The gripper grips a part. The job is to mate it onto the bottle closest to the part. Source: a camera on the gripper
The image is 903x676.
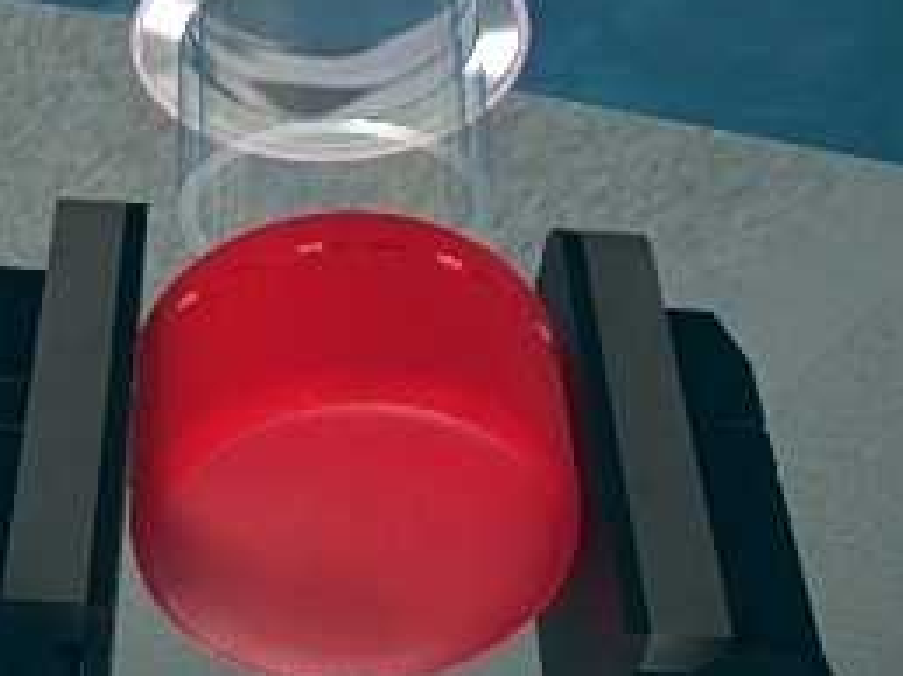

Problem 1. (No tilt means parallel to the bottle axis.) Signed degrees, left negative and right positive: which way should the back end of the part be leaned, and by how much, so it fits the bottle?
-2°
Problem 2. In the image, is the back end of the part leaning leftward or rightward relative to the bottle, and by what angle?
Rightward, 2°
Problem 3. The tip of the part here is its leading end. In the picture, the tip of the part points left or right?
left
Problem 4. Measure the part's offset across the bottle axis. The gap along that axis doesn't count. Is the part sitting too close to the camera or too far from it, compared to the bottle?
Too close
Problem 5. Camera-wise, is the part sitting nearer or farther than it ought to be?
nearer
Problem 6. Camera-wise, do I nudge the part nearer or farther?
farther
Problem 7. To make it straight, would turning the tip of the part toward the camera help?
Yes
